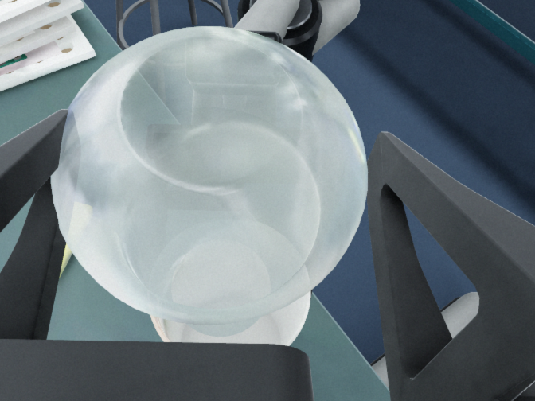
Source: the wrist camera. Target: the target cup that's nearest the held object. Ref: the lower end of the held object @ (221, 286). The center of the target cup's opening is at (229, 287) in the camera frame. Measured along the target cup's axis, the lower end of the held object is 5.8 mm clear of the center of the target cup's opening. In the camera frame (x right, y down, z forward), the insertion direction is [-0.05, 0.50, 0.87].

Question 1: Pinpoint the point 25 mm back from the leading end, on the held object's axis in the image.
(220, 273)
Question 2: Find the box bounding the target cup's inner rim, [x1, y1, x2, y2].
[151, 220, 306, 366]
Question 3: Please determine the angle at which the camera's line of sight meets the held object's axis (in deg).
14
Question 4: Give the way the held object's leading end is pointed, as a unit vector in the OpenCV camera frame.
[-0.05, 0.38, 0.92]
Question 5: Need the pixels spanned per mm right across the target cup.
1.9
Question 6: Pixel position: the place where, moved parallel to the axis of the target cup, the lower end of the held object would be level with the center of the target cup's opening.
(221, 290)
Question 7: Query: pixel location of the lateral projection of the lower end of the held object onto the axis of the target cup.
(229, 283)
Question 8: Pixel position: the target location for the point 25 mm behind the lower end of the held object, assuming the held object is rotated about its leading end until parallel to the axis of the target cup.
(220, 267)
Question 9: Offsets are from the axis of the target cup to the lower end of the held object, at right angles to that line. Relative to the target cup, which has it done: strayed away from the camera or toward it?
toward
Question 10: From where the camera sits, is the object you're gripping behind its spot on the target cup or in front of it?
In front
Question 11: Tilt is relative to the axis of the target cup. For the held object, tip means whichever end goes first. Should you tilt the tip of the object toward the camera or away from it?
toward
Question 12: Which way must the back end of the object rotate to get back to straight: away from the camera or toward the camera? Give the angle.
Away from the camera, 7°
